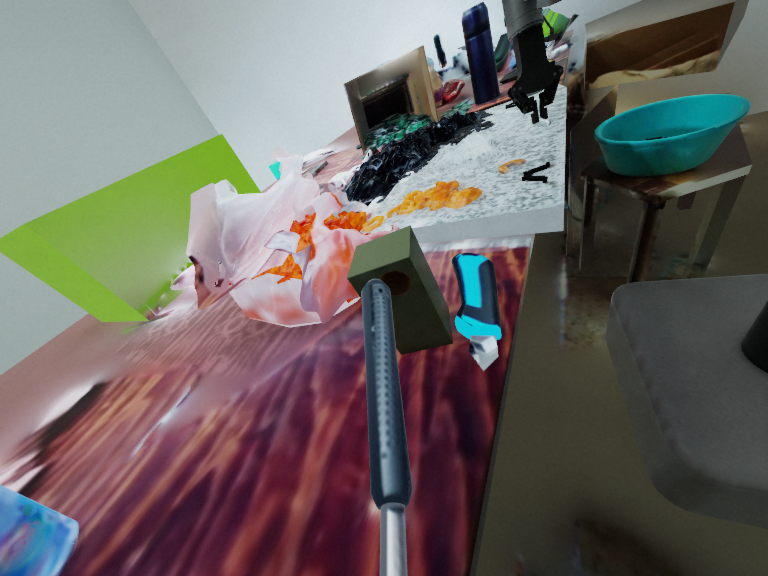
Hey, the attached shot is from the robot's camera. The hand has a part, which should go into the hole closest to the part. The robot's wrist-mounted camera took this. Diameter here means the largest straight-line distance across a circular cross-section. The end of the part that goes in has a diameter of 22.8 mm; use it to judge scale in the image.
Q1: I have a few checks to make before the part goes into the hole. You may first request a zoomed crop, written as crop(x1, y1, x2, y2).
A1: crop(300, 240, 450, 390)
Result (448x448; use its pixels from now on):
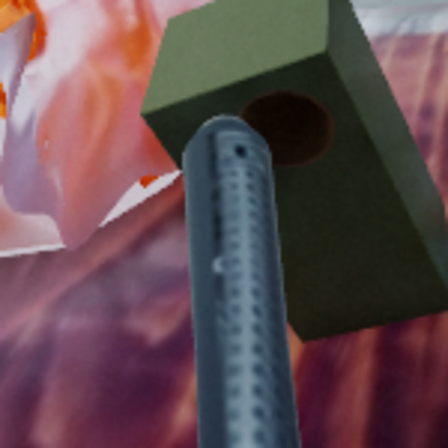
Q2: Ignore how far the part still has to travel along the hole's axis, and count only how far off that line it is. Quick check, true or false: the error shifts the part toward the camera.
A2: False
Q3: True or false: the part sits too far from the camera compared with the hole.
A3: True
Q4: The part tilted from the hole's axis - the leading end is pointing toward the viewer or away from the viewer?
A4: Away
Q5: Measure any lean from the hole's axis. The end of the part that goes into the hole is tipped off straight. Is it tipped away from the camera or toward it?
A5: away
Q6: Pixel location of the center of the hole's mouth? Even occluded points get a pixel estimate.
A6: (284, 130)
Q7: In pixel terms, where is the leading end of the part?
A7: (225, 135)
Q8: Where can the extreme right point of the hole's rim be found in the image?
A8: (330, 136)
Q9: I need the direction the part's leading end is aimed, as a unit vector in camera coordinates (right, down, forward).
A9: [-0.05, -0.61, 0.79]
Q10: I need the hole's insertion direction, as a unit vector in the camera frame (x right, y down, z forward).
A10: [0.09, -0.65, 0.75]
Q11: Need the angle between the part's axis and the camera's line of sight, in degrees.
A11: 37
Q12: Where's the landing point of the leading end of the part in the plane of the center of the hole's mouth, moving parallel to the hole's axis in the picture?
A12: (226, 127)
